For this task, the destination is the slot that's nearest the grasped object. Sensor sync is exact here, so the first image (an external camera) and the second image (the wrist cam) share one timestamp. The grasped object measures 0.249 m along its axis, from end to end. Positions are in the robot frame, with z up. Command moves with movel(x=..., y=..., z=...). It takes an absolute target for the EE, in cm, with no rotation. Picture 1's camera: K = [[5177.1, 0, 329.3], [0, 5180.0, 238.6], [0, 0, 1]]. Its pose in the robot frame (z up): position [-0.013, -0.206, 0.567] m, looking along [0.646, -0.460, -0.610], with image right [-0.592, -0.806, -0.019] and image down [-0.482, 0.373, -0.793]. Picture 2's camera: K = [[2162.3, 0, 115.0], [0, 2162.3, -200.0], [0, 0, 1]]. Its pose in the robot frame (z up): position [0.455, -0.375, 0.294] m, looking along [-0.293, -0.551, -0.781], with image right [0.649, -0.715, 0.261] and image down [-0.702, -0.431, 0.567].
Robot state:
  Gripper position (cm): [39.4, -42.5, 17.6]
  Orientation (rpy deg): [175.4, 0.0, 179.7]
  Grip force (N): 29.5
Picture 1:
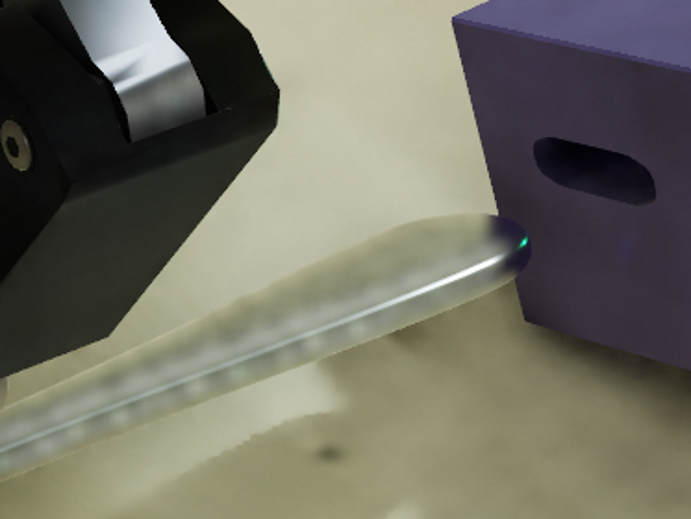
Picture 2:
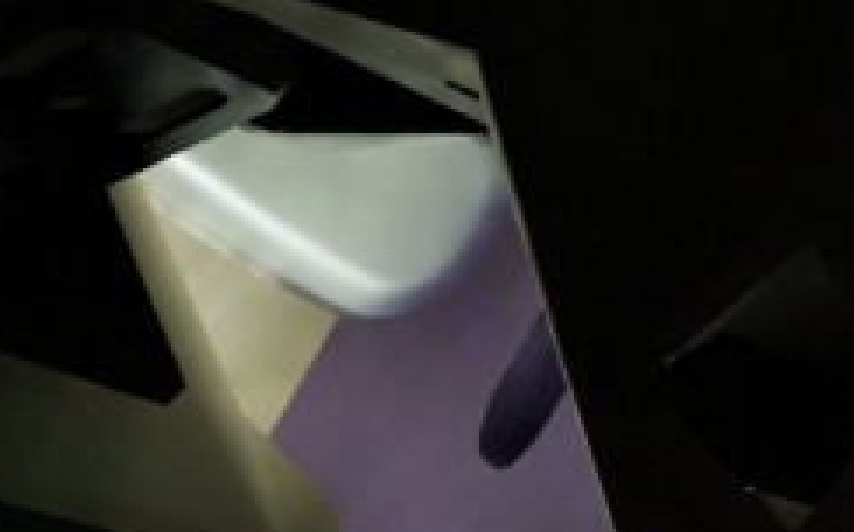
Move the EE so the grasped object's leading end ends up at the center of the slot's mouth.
movel(x=39.1, y=-43.5, z=18.2)
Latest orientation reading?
[175.4, 0.0, 179.7]
